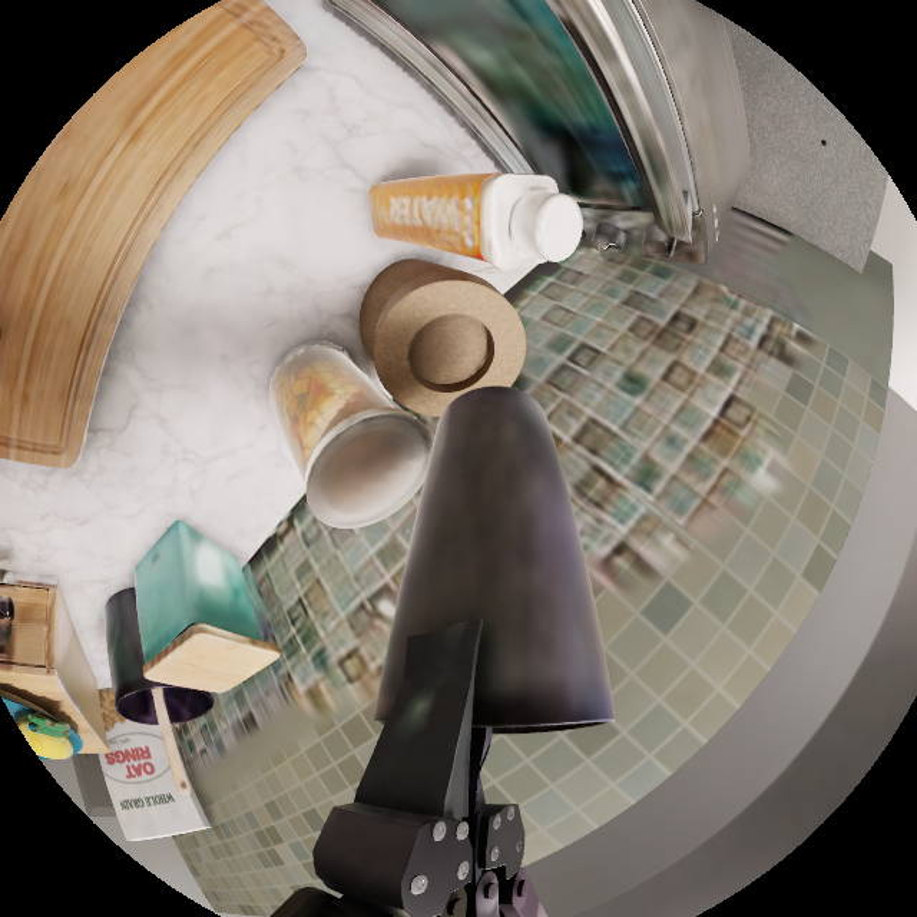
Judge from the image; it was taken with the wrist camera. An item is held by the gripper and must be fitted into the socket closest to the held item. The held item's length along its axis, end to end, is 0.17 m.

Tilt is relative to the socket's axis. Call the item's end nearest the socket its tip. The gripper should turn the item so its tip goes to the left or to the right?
So the tip goes to the left.

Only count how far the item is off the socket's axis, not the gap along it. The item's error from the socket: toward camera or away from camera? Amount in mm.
Away from camera, 7 mm.

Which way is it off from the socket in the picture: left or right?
Right
